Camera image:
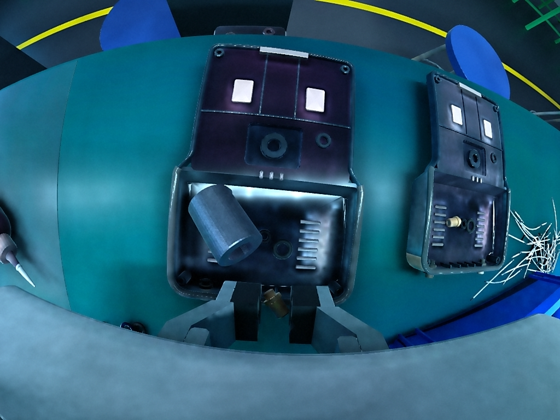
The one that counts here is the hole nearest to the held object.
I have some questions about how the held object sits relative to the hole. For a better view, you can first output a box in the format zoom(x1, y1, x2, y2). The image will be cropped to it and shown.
zoom(200, 210, 310, 320)
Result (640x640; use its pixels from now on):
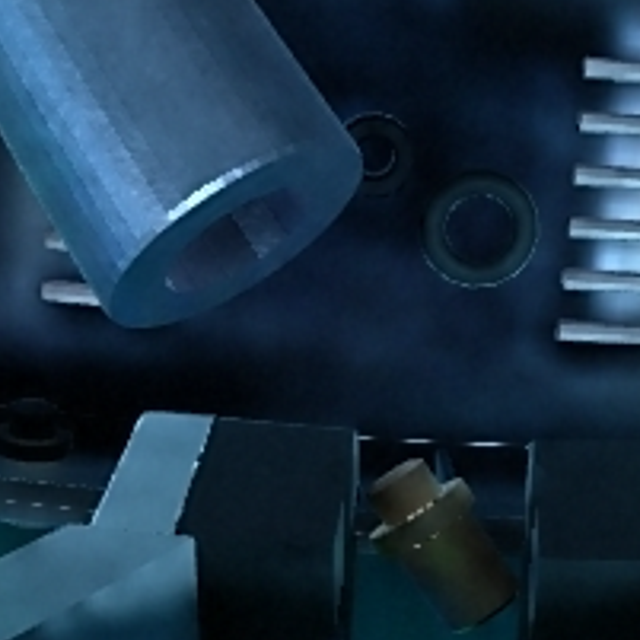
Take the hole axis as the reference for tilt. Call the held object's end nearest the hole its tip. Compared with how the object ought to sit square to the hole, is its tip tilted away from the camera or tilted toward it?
Toward it
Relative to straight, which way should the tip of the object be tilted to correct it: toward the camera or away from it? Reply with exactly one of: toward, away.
away
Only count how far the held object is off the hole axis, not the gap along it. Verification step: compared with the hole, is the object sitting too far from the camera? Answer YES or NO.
YES
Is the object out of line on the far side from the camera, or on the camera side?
On the far side from the camera, 2 mm.
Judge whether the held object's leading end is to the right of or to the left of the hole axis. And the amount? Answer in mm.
0 mm
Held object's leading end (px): [390, 473]
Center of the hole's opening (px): [239, 240]
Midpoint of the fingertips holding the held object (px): [441, 506]
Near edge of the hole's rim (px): [222, 215]
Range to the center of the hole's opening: 10.5 cm
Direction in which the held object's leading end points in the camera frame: [-0.55, -0.82, 0.15]
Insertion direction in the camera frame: [-0.57, -0.73, 0.37]
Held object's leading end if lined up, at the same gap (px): [393, 467]
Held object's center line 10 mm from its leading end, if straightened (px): [474, 589]
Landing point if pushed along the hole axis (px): [239, 250]
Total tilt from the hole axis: 13.5°
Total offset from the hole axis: 2 mm
